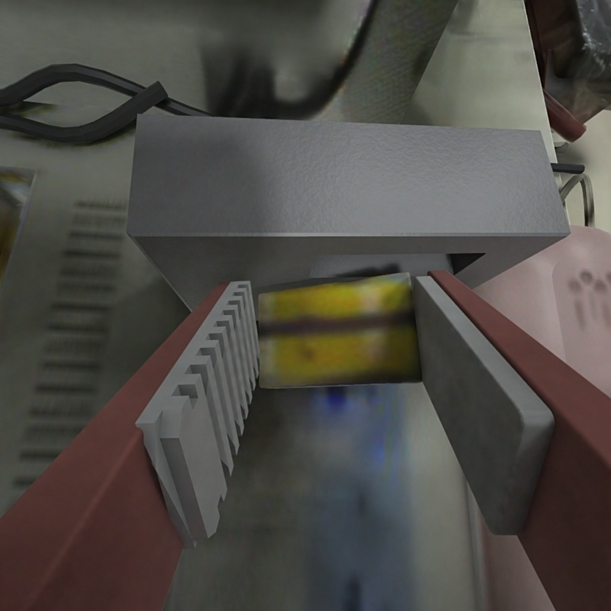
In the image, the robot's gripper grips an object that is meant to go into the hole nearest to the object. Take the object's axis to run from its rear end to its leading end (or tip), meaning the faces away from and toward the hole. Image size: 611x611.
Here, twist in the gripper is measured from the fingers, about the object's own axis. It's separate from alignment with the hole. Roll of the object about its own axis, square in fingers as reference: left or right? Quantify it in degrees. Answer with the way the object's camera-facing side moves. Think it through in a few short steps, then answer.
Across its leading end, its midline runs from (264, 298) to (409, 278)
Square in the fingers, that would run from (260, 294) to (407, 283)
So it's rolled about 12° left
Answer: left, 12°
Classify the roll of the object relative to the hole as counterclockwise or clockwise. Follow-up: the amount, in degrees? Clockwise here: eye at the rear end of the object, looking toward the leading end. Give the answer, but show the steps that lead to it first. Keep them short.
Across its leading end, its midline runs from (264, 298) to (409, 278)
Matched to the hole, that would run from (259, 290) to (403, 287)
So it's rolled about 22° counterclockwise
Answer: counterclockwise, 22°
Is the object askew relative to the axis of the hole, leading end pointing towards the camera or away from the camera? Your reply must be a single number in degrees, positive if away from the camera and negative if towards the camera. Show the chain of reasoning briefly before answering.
If it were straight, the object would be seen about 72° from end-on
It's seen about 72° from end-on
Its rear end leans 72 - 72 = 0°
Answer: 0
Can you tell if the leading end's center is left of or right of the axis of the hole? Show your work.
Leading end at (333, 288), hole at (393, 266)
Gap along the axis ≈ 4.3 mm
Pushed straight in, it lands at (331, 271)
Its miss has a component of 61.5 px left
Scale that way ≈ 4.27 px/mm
Offset = 61.5 / 4.27 = 14.4 mm
Answer: left
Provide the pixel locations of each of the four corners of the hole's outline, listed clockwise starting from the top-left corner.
(316, 254), (487, 252), (453, 275), (308, 277)
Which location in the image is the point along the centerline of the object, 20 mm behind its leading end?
(340, 375)
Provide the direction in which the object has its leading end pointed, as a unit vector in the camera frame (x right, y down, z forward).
[-0.06, -0.96, 0.26]
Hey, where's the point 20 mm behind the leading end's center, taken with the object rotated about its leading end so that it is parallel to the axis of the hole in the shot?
(340, 375)
